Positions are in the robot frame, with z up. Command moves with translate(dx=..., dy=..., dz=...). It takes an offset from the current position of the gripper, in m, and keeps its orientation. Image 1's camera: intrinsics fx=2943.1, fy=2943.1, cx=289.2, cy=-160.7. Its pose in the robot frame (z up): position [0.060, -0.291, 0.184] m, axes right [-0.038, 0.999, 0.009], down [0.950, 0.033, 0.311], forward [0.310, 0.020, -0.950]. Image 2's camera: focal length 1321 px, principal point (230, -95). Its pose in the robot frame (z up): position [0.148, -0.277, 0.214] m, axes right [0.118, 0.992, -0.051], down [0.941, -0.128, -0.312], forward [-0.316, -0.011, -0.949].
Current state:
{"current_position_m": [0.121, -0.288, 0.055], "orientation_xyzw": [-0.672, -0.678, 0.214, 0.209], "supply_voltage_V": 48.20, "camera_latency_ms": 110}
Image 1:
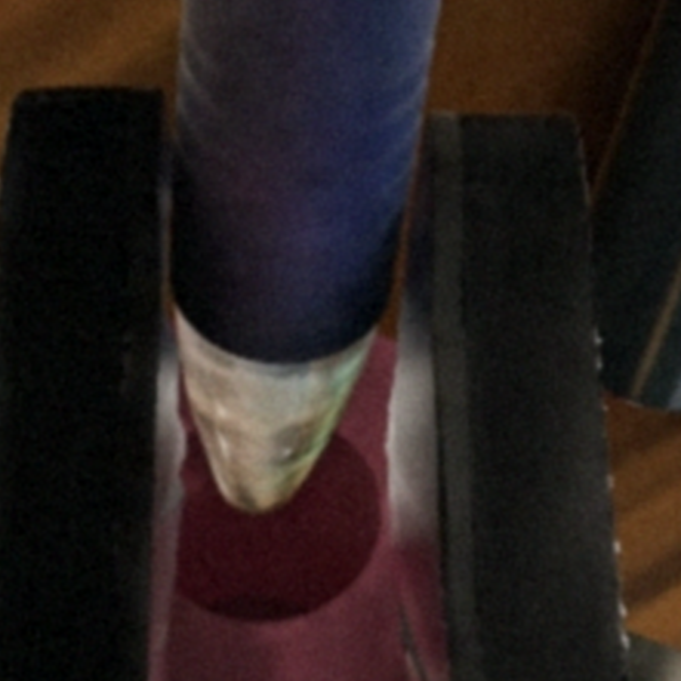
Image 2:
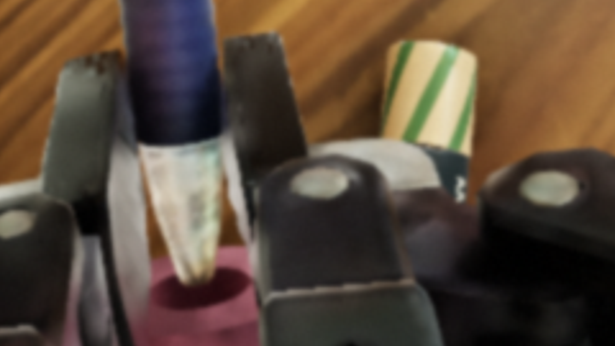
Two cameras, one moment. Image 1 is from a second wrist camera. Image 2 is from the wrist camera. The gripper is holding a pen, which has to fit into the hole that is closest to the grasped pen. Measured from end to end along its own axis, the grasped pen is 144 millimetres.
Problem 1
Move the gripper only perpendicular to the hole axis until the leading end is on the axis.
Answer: translate(dx=0.001, dy=0.000, dz=0.002)
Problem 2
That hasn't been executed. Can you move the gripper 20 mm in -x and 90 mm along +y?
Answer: translate(dx=-0.020, dy=0.090, dz=0.000)
